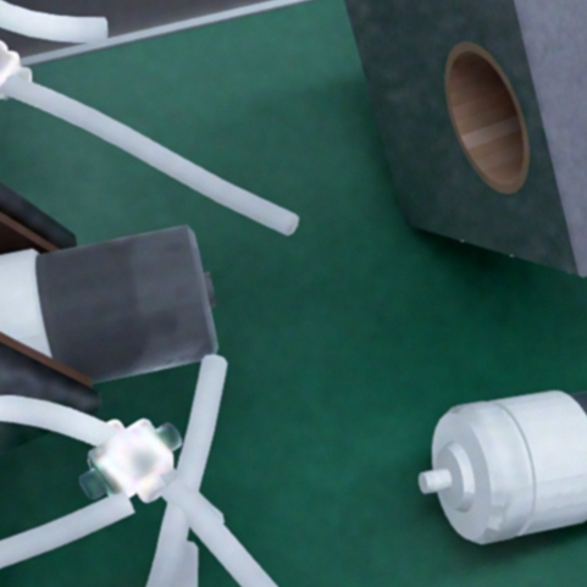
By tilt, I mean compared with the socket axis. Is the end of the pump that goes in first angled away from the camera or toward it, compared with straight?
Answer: toward
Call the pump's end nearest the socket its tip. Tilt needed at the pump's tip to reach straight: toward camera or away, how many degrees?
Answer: Away, 13°
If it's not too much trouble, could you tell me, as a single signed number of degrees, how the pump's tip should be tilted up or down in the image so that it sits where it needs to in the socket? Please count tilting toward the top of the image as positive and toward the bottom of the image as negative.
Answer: +9°
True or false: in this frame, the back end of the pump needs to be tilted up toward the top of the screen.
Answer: False
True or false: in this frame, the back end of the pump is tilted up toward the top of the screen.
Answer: True
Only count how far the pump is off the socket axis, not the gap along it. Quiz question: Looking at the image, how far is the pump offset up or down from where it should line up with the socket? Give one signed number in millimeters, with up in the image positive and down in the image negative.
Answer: -11.5 mm
